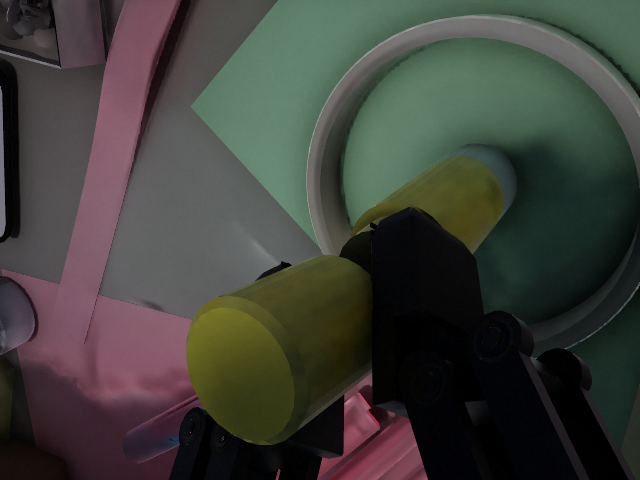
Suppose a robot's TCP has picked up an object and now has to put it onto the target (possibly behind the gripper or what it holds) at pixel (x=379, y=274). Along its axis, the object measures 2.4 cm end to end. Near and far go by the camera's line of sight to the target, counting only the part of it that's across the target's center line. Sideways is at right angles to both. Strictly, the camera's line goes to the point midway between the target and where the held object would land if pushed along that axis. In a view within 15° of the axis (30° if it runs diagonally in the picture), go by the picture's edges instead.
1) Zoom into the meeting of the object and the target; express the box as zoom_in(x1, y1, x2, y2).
zoom_in(130, 130, 480, 480)
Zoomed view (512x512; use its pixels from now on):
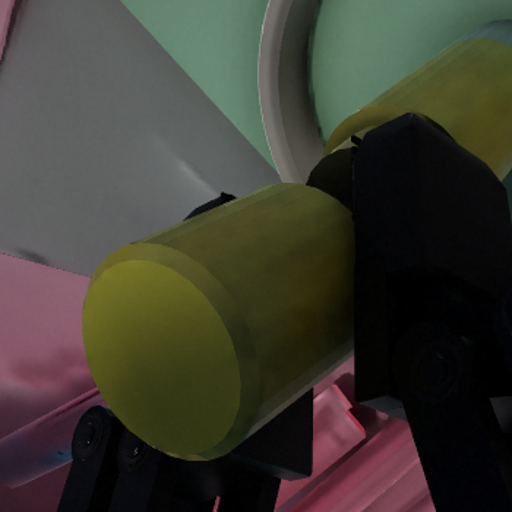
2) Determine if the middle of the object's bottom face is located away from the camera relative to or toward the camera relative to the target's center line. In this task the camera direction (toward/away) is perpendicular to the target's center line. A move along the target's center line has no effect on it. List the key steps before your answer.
Leading end at (300,274), target at (364,212)
Gap along the axis ≈ 13.3 mm
Pushed straight on, it lands at (348,228)
Its miss has a component of 23.4 px away from the camera
Scale that way ≈ 7.03 px/mm
Offset = 23.4 / 7.03 = 3.3 mm
So: Away
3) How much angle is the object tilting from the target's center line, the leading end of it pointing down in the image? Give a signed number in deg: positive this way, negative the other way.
8
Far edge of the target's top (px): (323,251)
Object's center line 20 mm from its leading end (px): (185,341)
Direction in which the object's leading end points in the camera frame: [0.55, -0.22, 0.81]
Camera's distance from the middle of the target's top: 11.4 cm
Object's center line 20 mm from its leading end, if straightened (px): (205,365)
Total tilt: 8 degrees
